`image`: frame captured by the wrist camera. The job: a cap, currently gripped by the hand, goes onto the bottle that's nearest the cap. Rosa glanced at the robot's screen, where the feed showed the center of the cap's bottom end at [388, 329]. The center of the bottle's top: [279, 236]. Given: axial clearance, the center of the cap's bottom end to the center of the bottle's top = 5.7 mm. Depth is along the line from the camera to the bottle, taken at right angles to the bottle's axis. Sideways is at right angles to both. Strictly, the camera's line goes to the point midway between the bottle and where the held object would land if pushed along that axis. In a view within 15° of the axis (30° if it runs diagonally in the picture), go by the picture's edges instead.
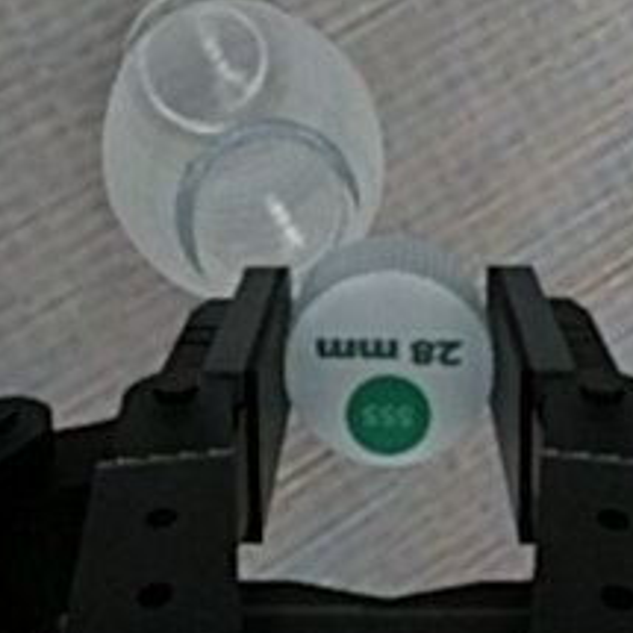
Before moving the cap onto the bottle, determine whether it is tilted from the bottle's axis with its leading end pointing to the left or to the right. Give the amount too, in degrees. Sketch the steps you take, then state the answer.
Leading end at [388, 329]
10 mm back along its center line: [388, 358]
If it were straight, that would be at [404, 354]
The difference has a component of 15.7 px to the left
At about 6.92 px/mm, that's 15.7 / 6.92 = 2.3 mm
Its tail end leans asin(2.3 / 10) = 13° that way, so its leading end points to the right
Answer: 13° right

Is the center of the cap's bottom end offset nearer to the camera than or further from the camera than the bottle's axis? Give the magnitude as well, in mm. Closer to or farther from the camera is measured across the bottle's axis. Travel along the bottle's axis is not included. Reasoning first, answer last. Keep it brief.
Leading end at [388, 329], bottle at [279, 236]
Gap along the axis ≈ 5.7 mm
Pushed straight on, it lands at [380, 317]
Its miss has a component of 121.2 px further from the camera
Scale that way ≈ 6.01 px/mm
Offset = 121.2 / 6.01 = 20.2 mm
Answer: 20.2 mm further
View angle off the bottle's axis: 17°
